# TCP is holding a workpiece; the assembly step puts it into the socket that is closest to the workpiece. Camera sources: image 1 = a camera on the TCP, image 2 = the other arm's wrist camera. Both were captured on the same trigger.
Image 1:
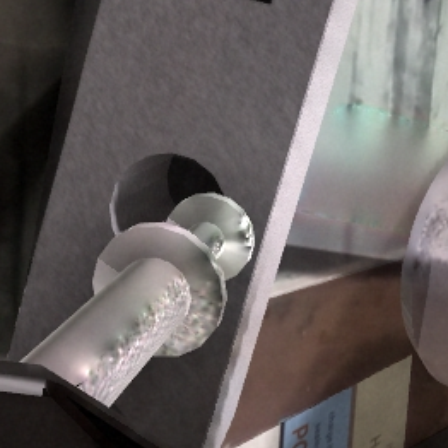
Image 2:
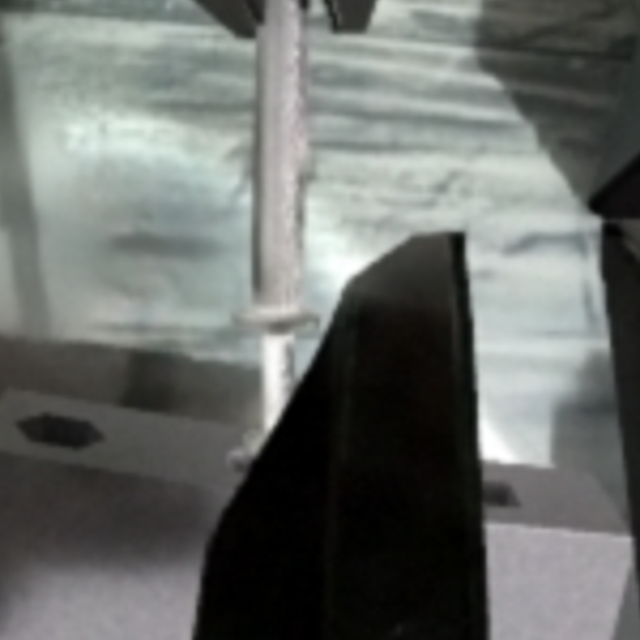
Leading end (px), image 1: [210, 235]
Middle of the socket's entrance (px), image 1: [167, 212]
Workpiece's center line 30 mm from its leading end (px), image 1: [112, 336]
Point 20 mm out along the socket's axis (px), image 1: [125, 242]
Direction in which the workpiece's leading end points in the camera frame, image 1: [0.35, -0.19, 0.92]
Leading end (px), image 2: [278, 447]
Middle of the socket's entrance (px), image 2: [273, 464]
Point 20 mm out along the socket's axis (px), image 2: [294, 332]
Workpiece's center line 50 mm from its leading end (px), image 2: [281, 81]
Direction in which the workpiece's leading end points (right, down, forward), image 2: [-0.03, 1.00, 0.07]
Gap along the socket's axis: 0.0051 m
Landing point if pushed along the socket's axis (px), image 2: [273, 480]
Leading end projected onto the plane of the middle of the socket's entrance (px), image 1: [218, 228]
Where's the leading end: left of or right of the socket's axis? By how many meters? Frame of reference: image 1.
Right, 0.0060 m
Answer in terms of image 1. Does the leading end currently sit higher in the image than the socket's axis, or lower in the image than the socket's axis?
Lower
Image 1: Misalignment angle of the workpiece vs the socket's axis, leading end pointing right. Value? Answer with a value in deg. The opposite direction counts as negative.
6.4
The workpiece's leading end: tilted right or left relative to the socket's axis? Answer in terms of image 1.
Right
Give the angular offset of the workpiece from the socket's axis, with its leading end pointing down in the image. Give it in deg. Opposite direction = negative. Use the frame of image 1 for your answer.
-7.0
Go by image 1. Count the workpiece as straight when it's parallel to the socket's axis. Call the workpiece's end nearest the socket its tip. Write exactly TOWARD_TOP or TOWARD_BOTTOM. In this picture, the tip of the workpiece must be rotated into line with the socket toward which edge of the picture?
TOWARD_BOTTOM
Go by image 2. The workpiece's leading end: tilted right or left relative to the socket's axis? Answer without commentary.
Right
